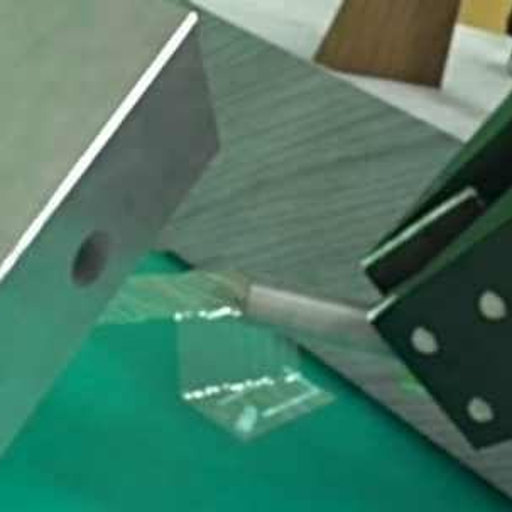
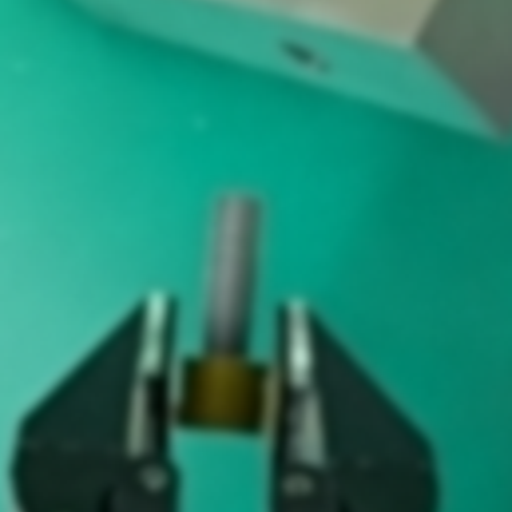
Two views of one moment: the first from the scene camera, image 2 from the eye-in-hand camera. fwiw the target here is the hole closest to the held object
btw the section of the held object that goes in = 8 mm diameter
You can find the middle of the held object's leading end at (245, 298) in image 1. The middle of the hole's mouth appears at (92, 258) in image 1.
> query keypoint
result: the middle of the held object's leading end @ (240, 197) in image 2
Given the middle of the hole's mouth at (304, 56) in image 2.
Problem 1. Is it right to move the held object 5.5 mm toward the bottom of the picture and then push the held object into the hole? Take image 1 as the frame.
Not yet. Swing the held object's rear end 13° toward the bottom of the picture and 19° toward the viewer, pivoting on its leading end. Then make that move, and slide it straight in.
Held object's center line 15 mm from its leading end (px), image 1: (339, 321)
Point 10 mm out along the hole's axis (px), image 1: (141, 284)
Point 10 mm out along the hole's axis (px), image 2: (276, 107)
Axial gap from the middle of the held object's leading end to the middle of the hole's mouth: 26.8 mm
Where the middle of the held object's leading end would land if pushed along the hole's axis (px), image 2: (317, 56)
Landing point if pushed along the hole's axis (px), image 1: (106, 227)
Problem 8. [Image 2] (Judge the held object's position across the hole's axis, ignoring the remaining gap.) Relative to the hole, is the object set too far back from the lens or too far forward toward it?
Too far forward toward the lens, 5.2 mm.
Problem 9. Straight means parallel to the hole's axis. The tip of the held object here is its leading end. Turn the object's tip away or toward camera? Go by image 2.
toward
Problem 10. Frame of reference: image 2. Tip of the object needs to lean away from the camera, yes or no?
No
